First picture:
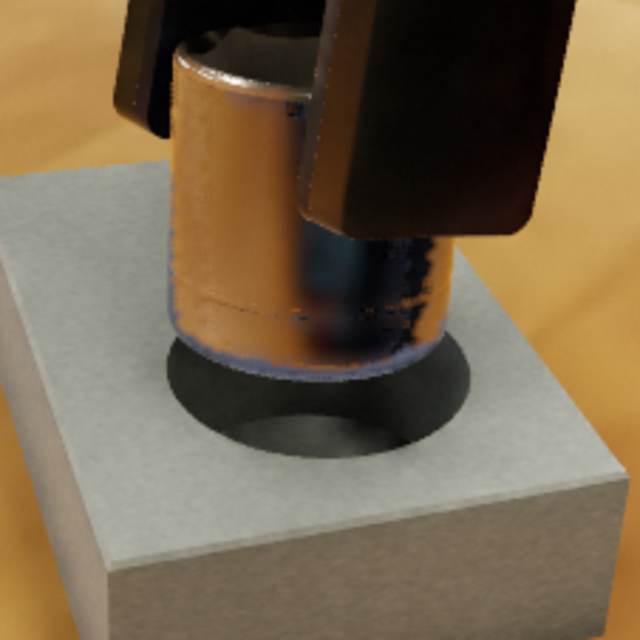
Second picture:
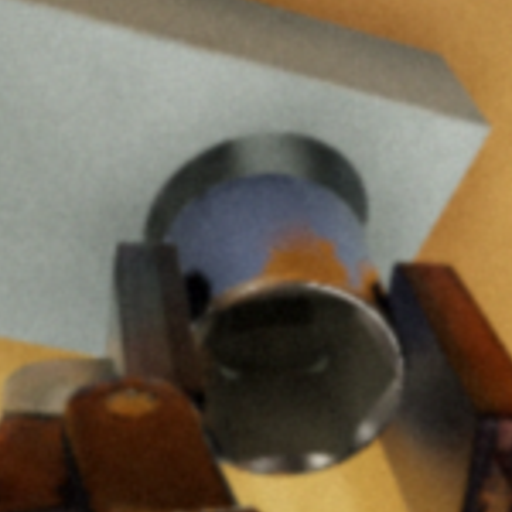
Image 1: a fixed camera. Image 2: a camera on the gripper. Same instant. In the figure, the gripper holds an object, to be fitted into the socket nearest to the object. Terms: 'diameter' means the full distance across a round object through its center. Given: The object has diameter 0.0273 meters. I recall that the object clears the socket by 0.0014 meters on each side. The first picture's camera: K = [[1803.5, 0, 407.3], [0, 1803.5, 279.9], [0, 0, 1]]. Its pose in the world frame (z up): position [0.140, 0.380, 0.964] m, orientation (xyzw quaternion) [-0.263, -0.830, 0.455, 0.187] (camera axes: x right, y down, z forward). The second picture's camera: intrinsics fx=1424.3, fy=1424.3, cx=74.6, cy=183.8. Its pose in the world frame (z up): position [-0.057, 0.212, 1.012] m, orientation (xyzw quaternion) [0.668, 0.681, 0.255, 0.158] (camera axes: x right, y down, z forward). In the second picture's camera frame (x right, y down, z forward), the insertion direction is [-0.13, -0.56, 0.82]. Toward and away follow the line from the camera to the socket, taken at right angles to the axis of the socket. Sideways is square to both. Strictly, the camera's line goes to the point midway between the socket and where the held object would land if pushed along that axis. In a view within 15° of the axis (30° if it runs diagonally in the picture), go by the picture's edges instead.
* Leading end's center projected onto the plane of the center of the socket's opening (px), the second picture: [253, 239]

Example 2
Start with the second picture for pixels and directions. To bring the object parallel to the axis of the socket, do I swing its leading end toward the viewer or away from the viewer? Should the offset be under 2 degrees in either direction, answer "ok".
Toward
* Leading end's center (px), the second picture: [261, 259]

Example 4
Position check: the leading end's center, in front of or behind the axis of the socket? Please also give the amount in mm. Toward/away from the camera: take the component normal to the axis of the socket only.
1.5 mm behind
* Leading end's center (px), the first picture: [306, 332]
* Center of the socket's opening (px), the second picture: [256, 228]
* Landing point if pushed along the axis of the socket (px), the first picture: [304, 371]
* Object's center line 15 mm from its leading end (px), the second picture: [274, 322]
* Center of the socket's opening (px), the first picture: [319, 366]
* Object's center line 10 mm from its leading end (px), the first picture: [312, 235]
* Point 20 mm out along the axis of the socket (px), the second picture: [295, 326]

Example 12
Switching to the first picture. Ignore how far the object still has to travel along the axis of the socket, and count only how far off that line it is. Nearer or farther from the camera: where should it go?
farther
